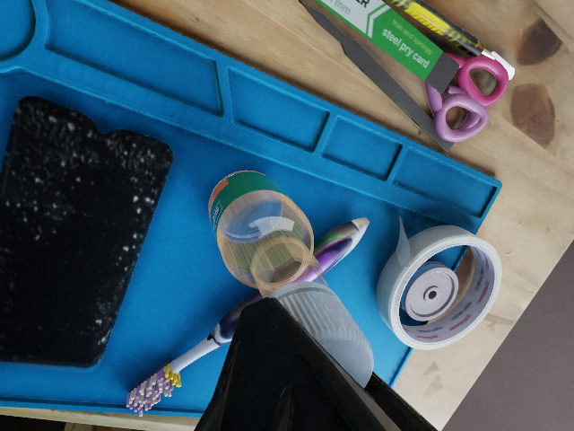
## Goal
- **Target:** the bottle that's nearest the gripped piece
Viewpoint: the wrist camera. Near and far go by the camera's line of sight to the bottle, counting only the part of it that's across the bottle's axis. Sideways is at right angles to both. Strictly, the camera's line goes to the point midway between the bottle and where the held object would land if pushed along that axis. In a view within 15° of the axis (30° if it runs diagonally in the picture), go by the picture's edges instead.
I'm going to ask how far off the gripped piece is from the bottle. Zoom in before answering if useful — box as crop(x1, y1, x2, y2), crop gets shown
crop(170, 220, 380, 430)
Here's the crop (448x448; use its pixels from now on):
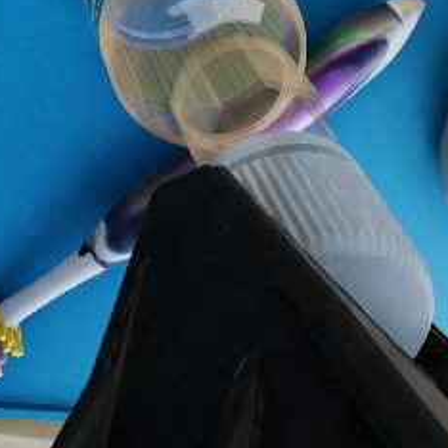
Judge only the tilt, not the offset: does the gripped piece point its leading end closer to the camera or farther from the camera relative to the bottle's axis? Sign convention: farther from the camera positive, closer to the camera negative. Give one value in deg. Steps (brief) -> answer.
Leading end at (266, 220)
10 mm back along its center line: (290, 268)
If it were straight, that would be at (289, 264)
The difference has a component of 3.6 px farther from the camera
At about 5.43 px/mm, that's 3.6 / 5.43 = 0.7 mm
Its rear end leans asin(0.7 / 10) = 4° that way, so its leading end points closer to the camera
So: -4
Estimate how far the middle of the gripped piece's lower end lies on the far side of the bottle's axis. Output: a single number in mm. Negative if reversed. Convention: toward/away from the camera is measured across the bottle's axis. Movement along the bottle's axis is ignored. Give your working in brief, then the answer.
Leading end at (266, 220), bottle at (266, 147)
Gap along the axis ≈ 22.4 mm
Pushed straight on, it lands at (225, 142)
Its miss has a component of 24.6 px closer to the camera
Scale that way ≈ 4.68 px/mm
Offset = 24.6 / 4.68 = 5.3 mm
So: -5.3
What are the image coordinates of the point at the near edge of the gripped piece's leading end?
(224, 148)
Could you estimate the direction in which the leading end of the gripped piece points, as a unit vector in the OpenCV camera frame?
[-0.31, -0.41, 0.86]
